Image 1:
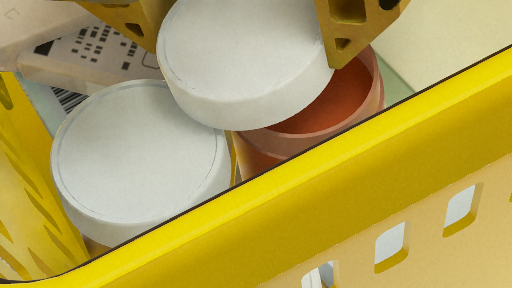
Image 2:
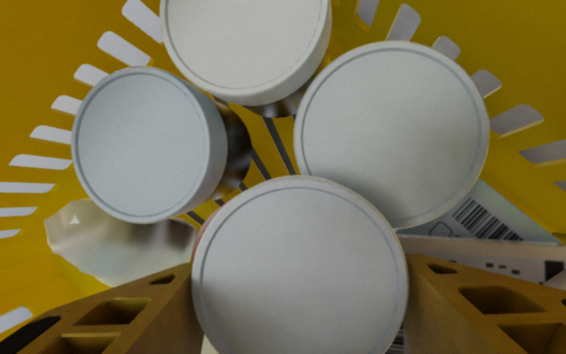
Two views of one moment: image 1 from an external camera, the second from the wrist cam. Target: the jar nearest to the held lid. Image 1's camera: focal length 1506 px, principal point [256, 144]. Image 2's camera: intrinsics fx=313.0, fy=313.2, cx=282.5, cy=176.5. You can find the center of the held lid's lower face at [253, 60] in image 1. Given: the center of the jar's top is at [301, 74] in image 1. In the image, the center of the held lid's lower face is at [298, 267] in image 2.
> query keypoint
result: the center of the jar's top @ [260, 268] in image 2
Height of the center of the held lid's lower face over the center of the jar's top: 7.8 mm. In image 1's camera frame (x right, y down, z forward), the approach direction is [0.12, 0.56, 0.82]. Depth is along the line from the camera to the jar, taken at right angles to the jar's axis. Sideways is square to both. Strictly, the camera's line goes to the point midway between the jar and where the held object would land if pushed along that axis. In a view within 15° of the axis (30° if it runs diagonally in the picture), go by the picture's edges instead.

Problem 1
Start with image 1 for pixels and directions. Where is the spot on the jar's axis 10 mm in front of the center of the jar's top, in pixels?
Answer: [298, 54]
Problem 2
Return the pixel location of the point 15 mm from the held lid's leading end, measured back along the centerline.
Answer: [241, 29]
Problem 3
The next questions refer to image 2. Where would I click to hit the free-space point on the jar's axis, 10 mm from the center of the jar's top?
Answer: [251, 280]
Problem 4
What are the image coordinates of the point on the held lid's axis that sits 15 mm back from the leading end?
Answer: [298, 286]
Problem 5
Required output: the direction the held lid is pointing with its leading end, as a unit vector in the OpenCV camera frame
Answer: [0.05, -0.04, 1.00]
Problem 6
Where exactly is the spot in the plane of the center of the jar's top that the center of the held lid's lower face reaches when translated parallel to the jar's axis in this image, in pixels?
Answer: [301, 259]
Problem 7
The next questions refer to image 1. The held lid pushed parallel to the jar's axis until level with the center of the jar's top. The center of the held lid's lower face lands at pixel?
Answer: [256, 75]
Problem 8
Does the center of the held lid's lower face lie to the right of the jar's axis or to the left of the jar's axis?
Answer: left
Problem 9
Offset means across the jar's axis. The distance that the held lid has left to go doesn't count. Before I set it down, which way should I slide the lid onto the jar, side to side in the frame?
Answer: Right
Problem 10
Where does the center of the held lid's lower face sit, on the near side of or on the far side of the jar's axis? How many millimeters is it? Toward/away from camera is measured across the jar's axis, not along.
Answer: far side, 2.6 mm
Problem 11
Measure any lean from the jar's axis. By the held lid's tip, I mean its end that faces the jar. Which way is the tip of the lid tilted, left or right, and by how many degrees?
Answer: Right, 7 degrees
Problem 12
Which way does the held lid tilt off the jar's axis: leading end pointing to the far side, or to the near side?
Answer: near side
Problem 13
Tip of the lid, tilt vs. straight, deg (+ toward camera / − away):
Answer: 3°
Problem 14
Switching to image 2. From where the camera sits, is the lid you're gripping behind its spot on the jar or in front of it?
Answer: In front
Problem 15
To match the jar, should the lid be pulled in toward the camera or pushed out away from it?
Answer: Pushed out
